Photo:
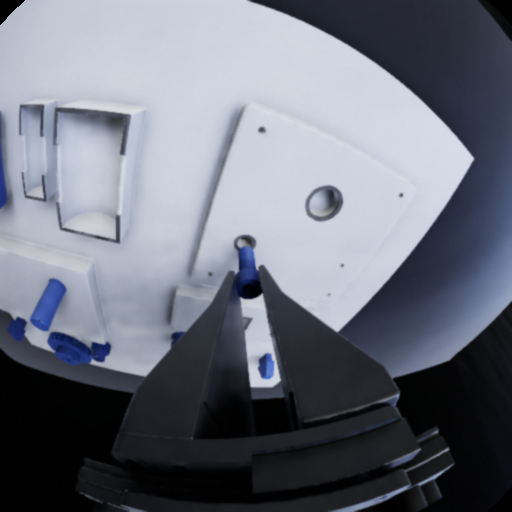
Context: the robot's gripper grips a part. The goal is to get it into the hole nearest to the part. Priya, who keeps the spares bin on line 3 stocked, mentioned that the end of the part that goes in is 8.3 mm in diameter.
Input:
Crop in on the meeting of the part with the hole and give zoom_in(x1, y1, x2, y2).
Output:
zoom_in(180, 210, 280, 310)
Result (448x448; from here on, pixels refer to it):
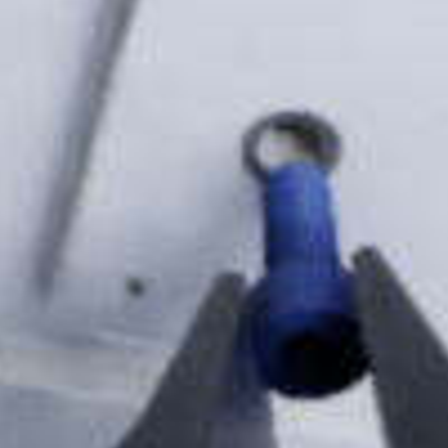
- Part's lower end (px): (296, 190)
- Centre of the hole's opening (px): (291, 151)
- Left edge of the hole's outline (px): (256, 155)
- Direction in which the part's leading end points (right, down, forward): [-0.09, -0.60, 0.80]
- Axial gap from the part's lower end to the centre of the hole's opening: 8 mm
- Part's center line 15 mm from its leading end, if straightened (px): (305, 279)
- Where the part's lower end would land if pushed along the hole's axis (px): (291, 149)
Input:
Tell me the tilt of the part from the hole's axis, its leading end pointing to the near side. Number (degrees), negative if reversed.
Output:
-4.1
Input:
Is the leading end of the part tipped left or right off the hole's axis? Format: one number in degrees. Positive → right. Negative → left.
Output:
0.7
